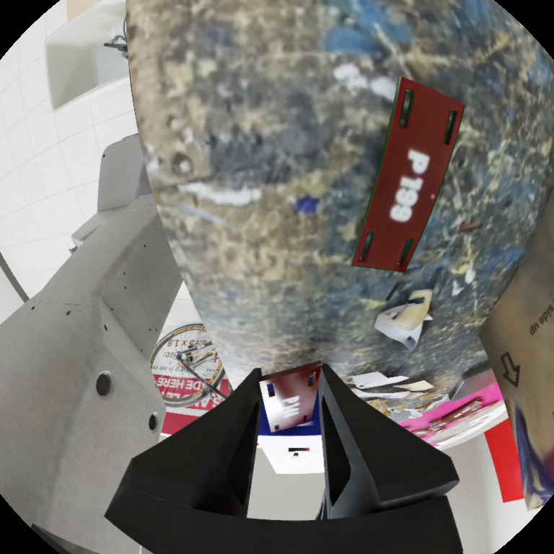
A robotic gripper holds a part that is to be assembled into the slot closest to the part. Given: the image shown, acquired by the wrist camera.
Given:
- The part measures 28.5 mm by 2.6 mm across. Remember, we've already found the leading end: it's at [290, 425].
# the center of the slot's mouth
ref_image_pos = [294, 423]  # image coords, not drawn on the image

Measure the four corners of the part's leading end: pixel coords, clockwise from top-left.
[270, 429], [309, 418], [310, 421], [271, 432]

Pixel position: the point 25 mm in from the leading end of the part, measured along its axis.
[290, 414]

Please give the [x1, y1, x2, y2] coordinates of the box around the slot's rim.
[273, 421, 314, 425]

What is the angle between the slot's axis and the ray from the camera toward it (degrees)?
15.1

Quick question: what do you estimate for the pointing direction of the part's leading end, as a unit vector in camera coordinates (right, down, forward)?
[0.04, 0.79, 0.61]

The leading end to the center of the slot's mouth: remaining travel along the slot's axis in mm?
Can't tell exactly at this size: about 0 to 17 mm. A closer look would help.

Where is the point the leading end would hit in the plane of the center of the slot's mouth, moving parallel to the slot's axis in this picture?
[290, 426]

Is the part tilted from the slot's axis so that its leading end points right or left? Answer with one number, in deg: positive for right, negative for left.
0.5

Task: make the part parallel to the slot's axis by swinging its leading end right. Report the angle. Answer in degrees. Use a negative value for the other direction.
-0.5

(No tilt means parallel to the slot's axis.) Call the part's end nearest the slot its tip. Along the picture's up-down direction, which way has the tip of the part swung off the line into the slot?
Downward

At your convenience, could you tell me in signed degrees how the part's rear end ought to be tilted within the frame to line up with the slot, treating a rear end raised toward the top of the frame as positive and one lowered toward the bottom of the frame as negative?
-2.7°

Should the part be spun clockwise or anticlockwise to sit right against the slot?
clockwise

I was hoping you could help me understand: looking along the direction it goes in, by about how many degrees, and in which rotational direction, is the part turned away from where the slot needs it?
16.7° counterclockwise

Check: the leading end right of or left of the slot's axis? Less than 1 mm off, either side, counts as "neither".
Left

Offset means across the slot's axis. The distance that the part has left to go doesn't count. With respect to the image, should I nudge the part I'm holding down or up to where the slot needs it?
up

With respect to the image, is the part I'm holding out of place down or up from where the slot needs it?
down

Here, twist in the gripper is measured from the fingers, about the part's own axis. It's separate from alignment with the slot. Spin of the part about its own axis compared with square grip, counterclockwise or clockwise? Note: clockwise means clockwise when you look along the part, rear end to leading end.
Counterclockwise

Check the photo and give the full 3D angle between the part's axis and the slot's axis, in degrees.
2.7
